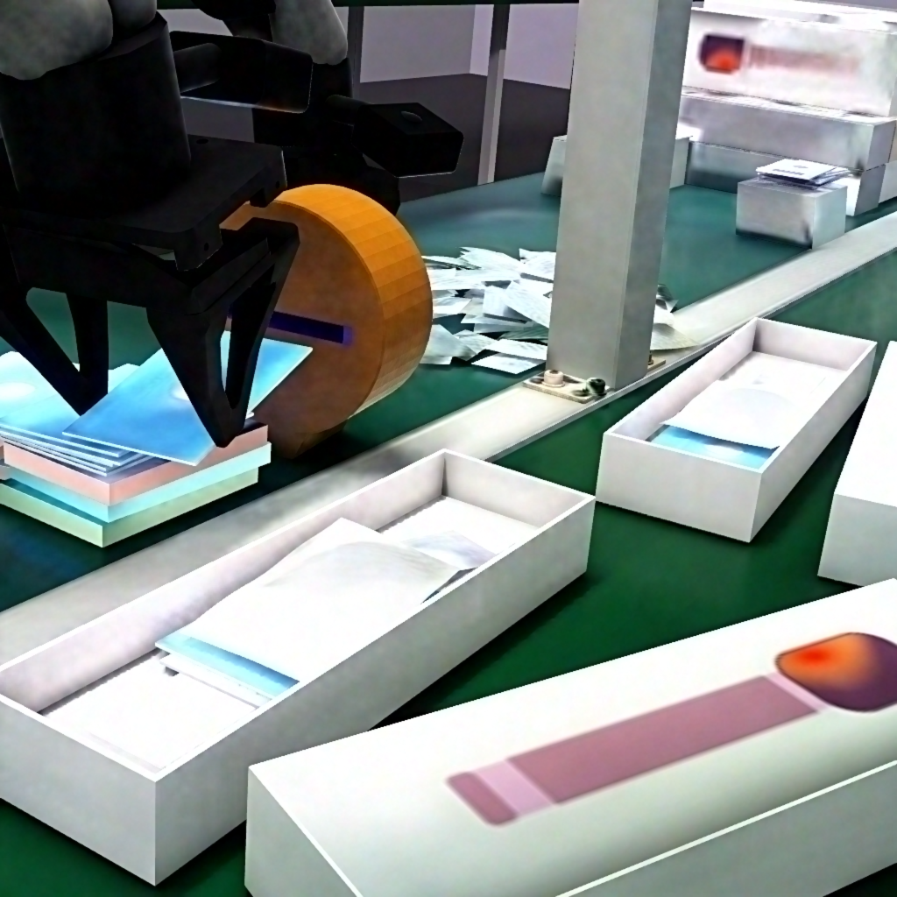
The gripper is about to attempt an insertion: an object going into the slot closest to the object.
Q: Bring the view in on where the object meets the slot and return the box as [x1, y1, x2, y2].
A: [20, 210, 410, 600]
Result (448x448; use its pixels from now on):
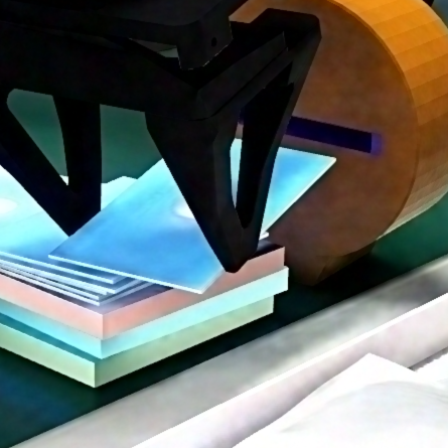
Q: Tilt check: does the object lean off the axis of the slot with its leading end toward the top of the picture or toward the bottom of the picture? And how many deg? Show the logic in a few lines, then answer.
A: Leading end at x=264, y=145
50 mm back along its center line: x=186, y=216
If it were straight, that would be at x=181, y=181
The difference has a component of 34.2 px toward the bottom of the picture
At about 3.08 px/mm, that's 34.2 / 3.08 = 11.1 mm
Its tail end leans asin(11.1 / 50) = 13° that way, so its leading end points toward the top of the picture
=> Up, 13°
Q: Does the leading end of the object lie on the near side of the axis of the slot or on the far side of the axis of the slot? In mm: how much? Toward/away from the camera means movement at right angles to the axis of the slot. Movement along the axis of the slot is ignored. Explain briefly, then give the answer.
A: Leading end at x=264, y=145, slot at x=295, y=126
Gap along the axis ≈ 27.2 mm
Pushed straight in, it lands at x=304, y=128
Its miss has a component of 7.5 px to the near side
Scale that way ≈ 2.25 px/mm
Offset = 7.5 / 2.25 = 3.3 mm
=> Near side, 3.3 mm
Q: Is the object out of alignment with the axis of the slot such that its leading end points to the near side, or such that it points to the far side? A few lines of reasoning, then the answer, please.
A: Leading end at x=264, y=145
50 mm back along its center line: x=186, y=216
If it were straight, that would be at x=181, y=181
The difference has a component of 12.9 px to the far side
At about 2.4 px/mm, that's 12.9 / 2.4 = 5.4 mm
Its tail end leans asin(5.4 / 50) = 6° that way, so its leading end points to the near side
=> Near side
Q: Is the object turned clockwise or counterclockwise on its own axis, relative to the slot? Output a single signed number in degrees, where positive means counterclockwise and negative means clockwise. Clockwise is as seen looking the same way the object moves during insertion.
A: 1
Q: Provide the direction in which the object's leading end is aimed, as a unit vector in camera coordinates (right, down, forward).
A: [0.40, -0.53, 0.75]
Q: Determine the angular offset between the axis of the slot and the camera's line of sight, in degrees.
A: 34°
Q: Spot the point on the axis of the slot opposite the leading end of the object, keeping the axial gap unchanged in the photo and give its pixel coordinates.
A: x=255, y=143
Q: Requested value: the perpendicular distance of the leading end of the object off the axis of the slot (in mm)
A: 3.8 mm
